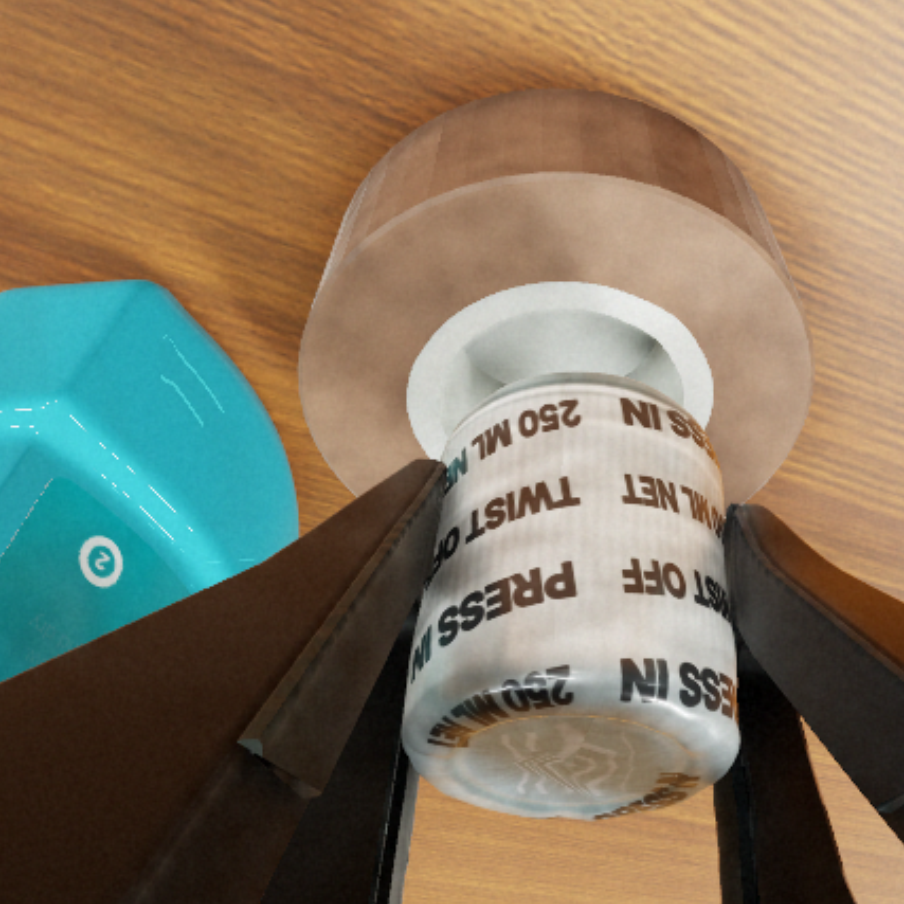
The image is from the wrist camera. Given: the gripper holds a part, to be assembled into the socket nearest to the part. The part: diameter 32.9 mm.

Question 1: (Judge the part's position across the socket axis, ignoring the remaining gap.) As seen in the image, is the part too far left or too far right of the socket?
Too far right

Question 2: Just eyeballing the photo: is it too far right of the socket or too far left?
It's too far right.

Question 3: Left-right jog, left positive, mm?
2.2 mm

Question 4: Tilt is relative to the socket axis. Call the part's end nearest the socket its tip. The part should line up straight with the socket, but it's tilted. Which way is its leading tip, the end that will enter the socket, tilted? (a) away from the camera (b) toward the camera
b

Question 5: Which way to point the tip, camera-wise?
Away from the camera.

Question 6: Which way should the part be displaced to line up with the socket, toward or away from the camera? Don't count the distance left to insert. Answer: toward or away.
away

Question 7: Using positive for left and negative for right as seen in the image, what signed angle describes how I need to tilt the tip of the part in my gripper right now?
3°

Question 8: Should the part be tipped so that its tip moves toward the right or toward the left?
Its tip should move toward the left.
